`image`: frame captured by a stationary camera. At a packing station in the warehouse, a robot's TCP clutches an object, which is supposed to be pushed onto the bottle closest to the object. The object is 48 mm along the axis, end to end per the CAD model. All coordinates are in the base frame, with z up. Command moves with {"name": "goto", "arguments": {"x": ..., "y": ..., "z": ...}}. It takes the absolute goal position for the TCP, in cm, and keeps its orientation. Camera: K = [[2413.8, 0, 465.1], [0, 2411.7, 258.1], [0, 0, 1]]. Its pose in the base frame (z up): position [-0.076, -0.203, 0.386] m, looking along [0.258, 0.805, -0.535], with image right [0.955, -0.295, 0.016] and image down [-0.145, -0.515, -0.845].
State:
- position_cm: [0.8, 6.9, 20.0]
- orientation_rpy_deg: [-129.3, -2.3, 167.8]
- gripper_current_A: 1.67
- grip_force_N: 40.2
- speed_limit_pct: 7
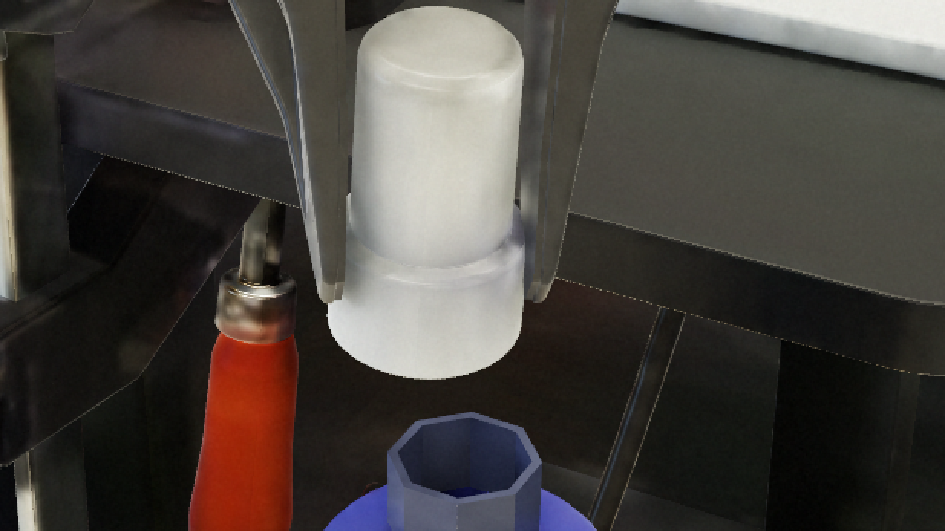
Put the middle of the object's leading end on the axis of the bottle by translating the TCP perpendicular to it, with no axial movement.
{"name": "goto", "arguments": {"x": 1.4, "y": 6.7, "z": 20.0}}
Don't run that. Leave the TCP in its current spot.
{"name": "goto", "arguments": {"x": 0.8, "y": 6.9, "z": 20.0}}
